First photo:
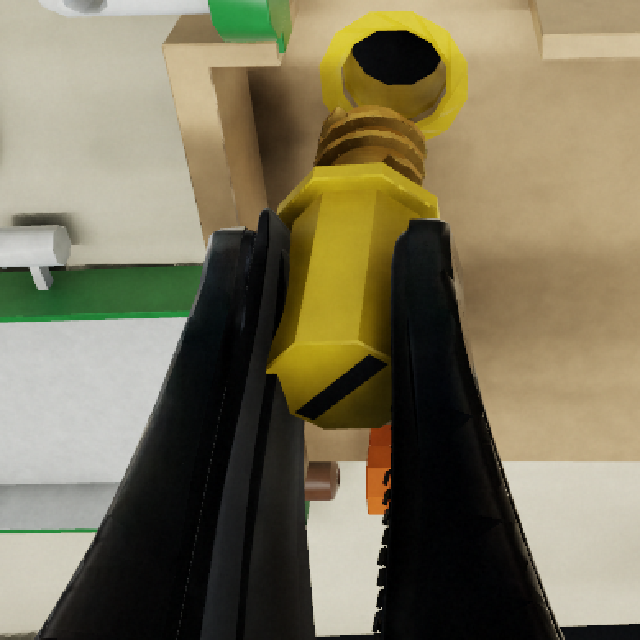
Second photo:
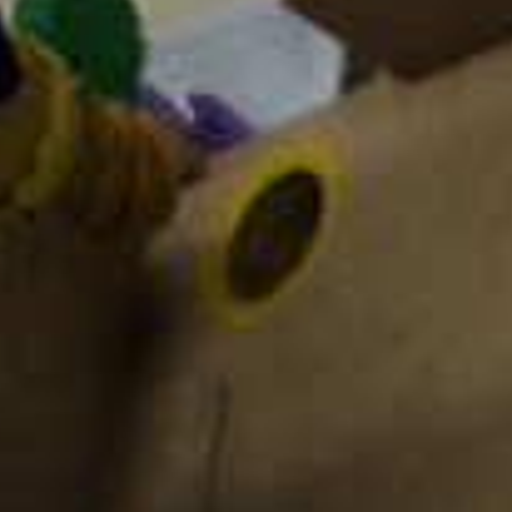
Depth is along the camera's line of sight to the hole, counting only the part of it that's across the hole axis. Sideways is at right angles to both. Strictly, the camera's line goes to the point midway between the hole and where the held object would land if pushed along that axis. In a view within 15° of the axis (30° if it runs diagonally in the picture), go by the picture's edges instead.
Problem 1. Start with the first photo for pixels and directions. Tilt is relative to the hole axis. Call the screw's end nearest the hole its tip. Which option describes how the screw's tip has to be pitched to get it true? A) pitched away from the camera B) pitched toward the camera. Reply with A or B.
A

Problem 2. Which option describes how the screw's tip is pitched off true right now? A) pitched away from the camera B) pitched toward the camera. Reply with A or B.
B

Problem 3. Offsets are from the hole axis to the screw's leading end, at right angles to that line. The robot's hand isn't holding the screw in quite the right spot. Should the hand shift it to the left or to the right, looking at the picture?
It should shift it to the right.

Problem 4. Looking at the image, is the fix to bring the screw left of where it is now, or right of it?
The fix is to bring it right.

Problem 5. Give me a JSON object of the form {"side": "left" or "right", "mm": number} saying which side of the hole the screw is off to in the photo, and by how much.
{"side": "left", "mm": 2.4}

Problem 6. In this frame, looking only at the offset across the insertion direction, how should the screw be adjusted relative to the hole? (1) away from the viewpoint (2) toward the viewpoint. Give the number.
2

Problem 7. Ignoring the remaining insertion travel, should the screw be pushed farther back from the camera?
No.

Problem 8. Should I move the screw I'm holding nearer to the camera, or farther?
I should move it nearer.
